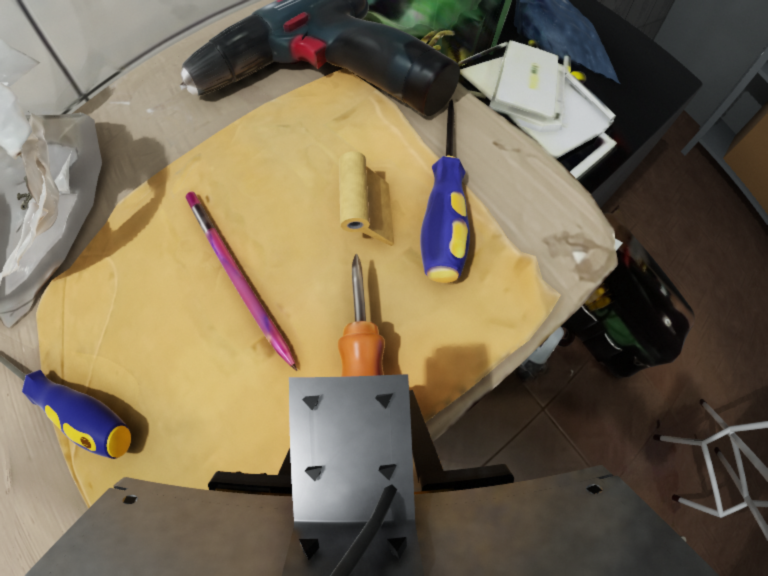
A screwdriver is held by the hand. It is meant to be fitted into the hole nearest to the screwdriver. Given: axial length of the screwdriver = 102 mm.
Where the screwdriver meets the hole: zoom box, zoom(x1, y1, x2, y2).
zoom(300, 210, 410, 320)
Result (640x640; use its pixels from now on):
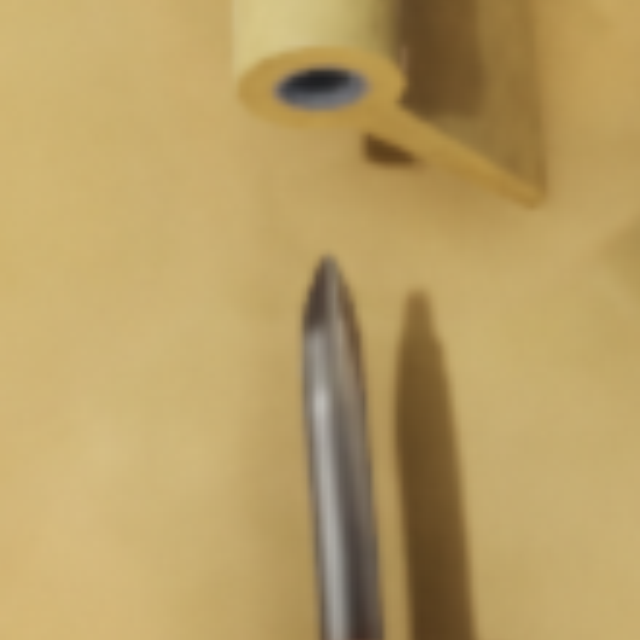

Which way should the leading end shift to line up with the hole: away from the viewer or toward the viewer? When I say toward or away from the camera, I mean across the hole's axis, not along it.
Toward

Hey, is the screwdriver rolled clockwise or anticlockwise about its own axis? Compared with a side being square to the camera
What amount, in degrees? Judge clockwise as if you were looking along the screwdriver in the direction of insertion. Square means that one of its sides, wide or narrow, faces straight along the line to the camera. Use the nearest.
Hard to tell from this view: probably between 4° anticlockwise and 46° anticlockwise. A closer look or another angle would help.

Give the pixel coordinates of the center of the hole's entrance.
(320, 88)

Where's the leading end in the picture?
(328, 255)

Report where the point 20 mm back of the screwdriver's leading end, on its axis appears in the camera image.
(336, 458)

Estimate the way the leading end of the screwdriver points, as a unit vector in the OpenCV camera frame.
[-0.06, -0.94, 0.35]

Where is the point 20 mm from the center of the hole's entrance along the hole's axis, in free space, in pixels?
(329, 287)

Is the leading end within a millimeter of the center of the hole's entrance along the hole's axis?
No

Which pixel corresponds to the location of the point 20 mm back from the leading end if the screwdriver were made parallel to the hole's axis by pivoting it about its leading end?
(338, 458)

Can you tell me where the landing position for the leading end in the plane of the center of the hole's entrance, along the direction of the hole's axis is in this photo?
(323, 134)

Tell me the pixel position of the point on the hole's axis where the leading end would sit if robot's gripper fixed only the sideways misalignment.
(326, 213)
